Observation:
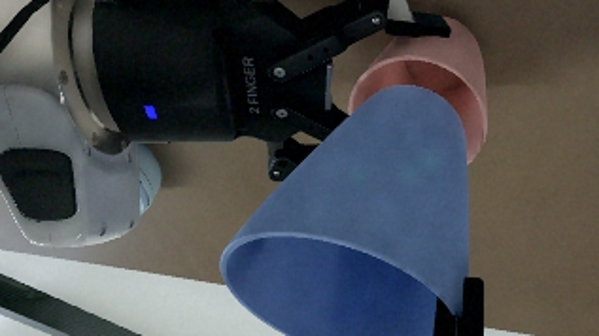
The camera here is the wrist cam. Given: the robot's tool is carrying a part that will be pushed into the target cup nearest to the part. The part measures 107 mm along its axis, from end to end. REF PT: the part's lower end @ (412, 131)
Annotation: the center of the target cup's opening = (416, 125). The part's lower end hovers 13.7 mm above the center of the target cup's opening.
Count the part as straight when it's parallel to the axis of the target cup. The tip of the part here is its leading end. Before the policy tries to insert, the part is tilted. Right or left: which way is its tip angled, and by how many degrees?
Right, 2 degrees

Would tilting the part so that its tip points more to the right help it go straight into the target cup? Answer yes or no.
no

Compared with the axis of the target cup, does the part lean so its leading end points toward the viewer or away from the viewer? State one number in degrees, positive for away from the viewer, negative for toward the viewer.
-2

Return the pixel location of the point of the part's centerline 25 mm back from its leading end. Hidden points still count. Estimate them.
(401, 161)

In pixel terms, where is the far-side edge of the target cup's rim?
(400, 172)

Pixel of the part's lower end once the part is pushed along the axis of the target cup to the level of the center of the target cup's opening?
(417, 118)
